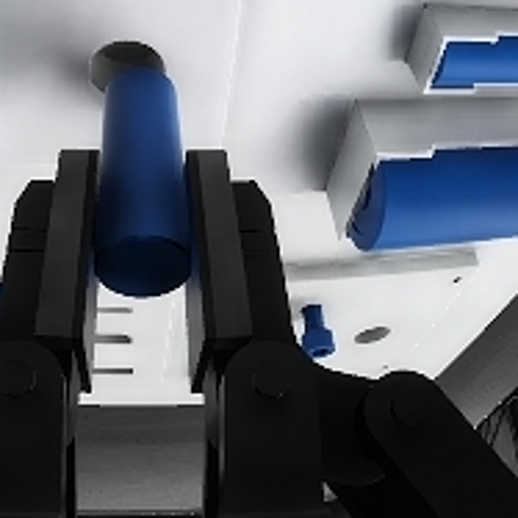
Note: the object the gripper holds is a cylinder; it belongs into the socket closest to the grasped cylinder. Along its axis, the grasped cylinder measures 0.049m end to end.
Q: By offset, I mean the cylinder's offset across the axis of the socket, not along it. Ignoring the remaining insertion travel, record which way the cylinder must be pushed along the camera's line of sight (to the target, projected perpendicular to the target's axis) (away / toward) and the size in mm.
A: Toward, 5 mm
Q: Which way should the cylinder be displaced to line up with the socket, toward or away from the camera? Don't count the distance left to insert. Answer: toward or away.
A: toward
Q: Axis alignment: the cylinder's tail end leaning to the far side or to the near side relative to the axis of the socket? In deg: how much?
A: near side, 8 degrees
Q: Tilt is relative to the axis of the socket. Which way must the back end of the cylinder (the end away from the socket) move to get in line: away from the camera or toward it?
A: Away from the camera
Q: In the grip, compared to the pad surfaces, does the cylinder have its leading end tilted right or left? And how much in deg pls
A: 0 degrees
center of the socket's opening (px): [126, 71]
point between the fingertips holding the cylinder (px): [142, 212]
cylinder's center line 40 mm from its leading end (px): [142, 228]
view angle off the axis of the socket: 40 degrees
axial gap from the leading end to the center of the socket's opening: 3 mm
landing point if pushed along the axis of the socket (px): [140, 87]
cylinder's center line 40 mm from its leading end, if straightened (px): [142, 248]
